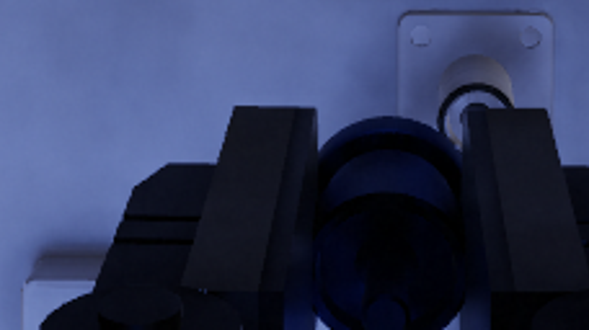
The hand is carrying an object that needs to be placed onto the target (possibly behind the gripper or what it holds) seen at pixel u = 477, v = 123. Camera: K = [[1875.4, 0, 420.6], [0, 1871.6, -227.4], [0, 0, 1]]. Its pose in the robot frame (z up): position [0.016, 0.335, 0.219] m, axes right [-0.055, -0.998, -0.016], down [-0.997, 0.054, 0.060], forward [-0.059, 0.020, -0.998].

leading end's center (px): [389, 192]
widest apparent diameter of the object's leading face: 169 px
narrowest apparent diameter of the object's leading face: 155 px
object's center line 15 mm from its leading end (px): [386, 272]
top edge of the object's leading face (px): [388, 113]
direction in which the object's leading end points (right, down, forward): [0.00, -0.21, 0.98]
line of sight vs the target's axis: 14°

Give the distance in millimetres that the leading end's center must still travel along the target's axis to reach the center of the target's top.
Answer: Hard to tell when looking along the axis: probably 24 to 46 mm. A side view would help.
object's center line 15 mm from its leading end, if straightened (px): [382, 245]
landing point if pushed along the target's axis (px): [399, 102]

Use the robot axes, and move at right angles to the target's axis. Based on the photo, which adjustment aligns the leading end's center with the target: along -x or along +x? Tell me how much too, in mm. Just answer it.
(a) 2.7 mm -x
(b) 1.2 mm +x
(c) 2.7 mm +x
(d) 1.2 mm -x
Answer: a

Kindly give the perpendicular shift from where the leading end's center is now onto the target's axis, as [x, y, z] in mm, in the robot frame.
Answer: [-2.7, -8.0, 0.0]

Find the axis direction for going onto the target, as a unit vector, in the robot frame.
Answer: [0.00, 0.00, -1.00]

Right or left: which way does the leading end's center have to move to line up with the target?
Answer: right

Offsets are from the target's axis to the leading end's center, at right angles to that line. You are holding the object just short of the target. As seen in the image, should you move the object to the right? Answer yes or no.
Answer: Yes

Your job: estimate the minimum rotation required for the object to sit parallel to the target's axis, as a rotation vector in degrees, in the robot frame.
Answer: [-1, 8, 0]

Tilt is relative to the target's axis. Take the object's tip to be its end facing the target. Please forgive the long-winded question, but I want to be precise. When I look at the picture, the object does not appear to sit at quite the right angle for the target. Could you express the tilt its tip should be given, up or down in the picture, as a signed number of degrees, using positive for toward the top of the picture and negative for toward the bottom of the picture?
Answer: -8°

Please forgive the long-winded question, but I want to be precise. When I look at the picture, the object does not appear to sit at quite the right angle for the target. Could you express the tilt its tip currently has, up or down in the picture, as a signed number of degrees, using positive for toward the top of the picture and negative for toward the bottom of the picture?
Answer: +8°

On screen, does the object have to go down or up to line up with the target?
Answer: Down

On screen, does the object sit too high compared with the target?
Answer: Yes
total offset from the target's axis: 8.5 mm
